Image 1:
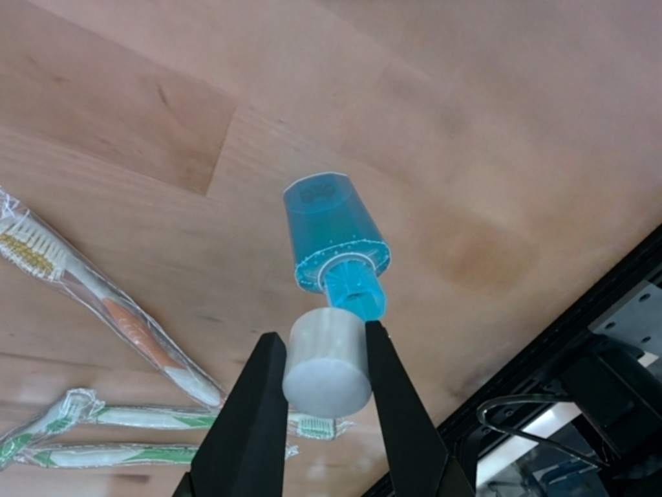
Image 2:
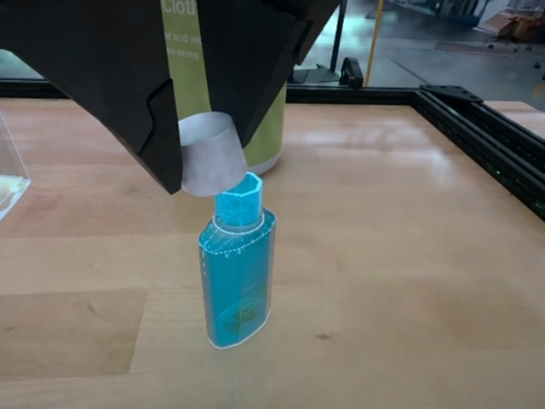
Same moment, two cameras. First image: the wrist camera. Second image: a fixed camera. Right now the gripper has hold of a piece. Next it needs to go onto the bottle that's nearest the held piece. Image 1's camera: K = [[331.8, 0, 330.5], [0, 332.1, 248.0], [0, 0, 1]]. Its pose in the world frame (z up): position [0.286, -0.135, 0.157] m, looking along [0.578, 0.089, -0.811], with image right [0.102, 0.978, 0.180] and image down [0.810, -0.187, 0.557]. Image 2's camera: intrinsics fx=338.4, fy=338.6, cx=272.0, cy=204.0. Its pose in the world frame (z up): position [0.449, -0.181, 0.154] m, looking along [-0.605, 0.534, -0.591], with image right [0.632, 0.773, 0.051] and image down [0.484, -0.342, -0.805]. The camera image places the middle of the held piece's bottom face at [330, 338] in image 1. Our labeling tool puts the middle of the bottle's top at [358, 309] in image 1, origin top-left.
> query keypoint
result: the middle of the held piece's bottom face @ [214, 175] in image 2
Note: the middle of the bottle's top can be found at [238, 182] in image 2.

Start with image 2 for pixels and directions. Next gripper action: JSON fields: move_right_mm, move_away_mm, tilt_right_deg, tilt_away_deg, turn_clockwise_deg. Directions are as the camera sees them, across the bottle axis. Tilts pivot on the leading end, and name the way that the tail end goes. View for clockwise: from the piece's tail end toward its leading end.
{"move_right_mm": 8.2, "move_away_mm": 6.7, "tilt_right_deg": 14, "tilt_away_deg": 1, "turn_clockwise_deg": 0}
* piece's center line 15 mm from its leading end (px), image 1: [327, 381]
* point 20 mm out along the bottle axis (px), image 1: [378, 364]
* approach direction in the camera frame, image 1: [-0.18, -0.56, 0.81]
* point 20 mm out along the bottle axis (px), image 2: [237, 132]
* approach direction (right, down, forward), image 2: [-0.05, 0.81, 0.59]
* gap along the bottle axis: 0.73 cm
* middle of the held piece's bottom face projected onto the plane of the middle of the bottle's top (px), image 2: [215, 193]
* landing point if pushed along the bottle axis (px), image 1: [326, 319]

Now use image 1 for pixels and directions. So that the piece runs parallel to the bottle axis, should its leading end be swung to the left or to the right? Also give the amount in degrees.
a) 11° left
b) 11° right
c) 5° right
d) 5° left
a

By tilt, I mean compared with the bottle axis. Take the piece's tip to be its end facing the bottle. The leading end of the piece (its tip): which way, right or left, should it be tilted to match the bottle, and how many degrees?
Left, 11°
